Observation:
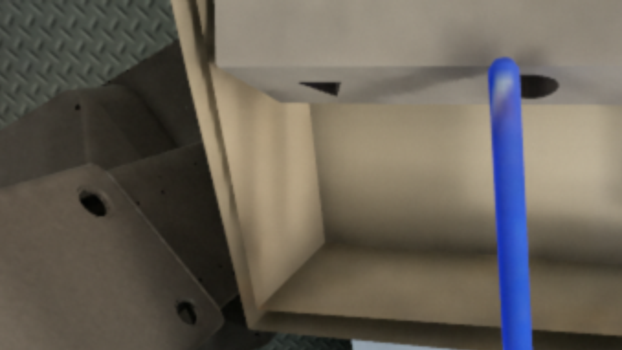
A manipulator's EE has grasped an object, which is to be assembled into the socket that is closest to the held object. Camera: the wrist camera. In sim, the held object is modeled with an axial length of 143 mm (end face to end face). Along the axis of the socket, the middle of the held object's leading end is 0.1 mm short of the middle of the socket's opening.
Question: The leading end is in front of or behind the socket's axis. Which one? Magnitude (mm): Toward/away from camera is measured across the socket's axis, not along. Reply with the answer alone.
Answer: in front, 14 mm
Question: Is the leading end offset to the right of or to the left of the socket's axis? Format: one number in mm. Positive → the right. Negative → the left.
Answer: -5
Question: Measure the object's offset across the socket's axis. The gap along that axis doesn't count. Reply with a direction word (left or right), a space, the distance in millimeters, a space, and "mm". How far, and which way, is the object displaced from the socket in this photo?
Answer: left 5 mm
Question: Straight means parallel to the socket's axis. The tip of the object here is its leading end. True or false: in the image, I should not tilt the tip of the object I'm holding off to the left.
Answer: True
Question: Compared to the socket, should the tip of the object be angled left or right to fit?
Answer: Right.
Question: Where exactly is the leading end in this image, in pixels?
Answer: (503, 60)
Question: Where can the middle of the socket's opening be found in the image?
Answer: (530, 87)
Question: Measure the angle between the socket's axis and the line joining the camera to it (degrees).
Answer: 71°
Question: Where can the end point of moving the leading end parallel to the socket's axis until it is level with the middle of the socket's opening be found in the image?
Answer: (503, 59)
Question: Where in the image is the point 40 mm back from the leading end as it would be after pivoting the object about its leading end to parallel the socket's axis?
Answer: (495, 281)
